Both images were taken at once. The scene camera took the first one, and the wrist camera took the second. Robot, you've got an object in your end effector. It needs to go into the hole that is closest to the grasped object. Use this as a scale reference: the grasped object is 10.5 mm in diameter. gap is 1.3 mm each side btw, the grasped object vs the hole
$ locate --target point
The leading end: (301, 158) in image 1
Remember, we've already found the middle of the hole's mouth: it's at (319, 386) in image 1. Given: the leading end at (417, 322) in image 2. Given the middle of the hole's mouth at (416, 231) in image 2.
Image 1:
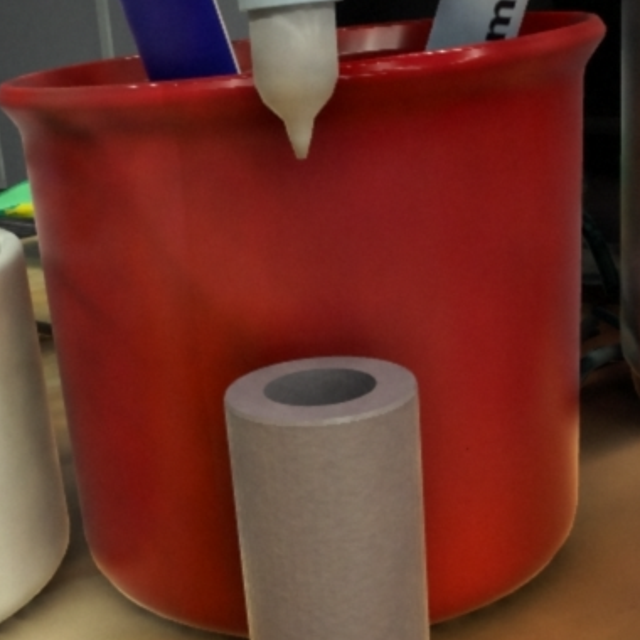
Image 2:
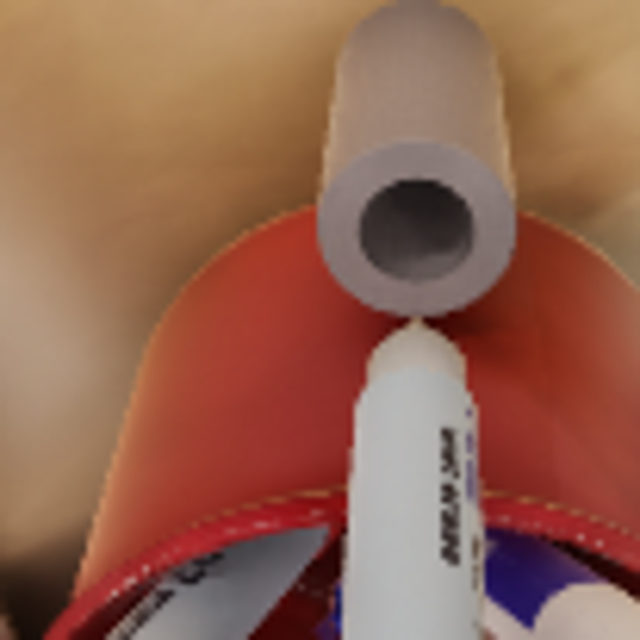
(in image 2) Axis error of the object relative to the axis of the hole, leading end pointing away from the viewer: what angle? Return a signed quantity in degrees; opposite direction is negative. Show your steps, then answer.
If it were straight, the object would be seen about 31° from end-on
It's seen about 33° from end-on
Its back end leans 33 - 31 = 2° away from the viewer, so its leading end points toward the viewer
Final answer: -2
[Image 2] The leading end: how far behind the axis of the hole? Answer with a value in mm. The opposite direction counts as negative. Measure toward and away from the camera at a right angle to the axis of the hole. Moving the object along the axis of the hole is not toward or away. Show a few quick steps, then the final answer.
Image 2: leading end at (417, 322), hole at (416, 231)
Image 1: leading end at (301, 158), hole at (319, 386)
Let g be the gap along the axis, d the offset away from image 2's camera, and s the offset to the right in image 2
s ≈ 0.1 mm
In image 2 it looks 8.7 mm out along the axis: 0.46 g + 0.89 d = 8.7
In image 1 it looks 23.8 mm out along the axis: 0.95 g + 0.33 d - 0.01 s = 23.8
Solving: g = 26.4 mm, d = -3.9 mm
Final answer: -3.9
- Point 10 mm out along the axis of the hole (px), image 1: (313, 302)
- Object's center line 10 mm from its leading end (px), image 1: (294, 57)
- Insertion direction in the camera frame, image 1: [0.11, 0.92, 0.37]
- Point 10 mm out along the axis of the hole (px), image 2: (416, 275)
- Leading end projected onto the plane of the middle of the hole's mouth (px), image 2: (417, 198)
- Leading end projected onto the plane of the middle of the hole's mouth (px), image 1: (320, 398)
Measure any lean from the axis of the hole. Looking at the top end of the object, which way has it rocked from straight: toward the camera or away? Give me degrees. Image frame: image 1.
Away from the camera, 2°
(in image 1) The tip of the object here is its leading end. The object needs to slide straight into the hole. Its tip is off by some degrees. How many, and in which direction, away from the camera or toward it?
2 degrees, toward the camera.
